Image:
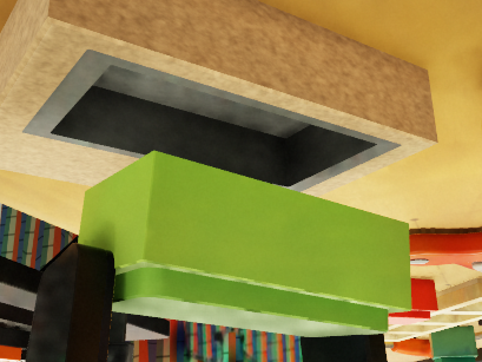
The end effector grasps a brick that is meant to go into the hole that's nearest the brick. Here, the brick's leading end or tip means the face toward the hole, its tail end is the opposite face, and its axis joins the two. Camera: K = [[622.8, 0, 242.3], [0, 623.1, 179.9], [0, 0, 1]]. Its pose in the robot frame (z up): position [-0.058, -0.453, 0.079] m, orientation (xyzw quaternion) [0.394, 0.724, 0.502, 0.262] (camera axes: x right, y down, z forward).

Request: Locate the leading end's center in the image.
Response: (251, 207)
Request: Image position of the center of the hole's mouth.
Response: (218, 139)
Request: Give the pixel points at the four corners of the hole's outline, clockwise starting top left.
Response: (109, 64), (377, 144), (289, 187), (49, 133)
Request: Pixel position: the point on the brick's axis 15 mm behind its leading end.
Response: (247, 276)
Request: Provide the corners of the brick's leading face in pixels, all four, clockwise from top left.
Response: (85, 190), (152, 148), (409, 223), (316, 245)
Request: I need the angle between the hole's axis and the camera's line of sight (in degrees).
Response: 65
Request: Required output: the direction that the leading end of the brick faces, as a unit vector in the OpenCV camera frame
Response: [0.06, -0.94, 0.33]
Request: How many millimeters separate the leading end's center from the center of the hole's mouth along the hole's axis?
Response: 16.1 mm
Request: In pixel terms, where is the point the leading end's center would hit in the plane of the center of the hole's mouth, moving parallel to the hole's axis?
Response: (250, 139)
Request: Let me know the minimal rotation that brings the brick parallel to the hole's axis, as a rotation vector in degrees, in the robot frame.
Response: [-3, -4, 0]
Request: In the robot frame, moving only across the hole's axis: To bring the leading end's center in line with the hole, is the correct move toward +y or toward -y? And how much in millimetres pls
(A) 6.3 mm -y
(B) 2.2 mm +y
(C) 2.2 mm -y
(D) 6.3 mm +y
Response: A
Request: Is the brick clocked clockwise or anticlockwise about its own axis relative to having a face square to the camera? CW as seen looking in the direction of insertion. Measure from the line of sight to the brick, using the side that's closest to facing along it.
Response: Clockwise
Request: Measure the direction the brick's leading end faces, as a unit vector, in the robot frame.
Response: [-0.07, 0.05, -1.00]
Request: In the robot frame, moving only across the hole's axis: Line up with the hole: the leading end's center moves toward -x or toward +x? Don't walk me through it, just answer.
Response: +x
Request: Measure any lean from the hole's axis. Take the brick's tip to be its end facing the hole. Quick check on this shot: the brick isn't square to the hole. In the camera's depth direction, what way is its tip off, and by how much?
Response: Toward the camera, 2°
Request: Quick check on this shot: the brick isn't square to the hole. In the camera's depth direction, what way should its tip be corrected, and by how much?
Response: Away from the camera, 2°
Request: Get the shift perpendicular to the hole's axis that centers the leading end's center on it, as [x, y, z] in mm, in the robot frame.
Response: [3.5, -6.3, 0.0]
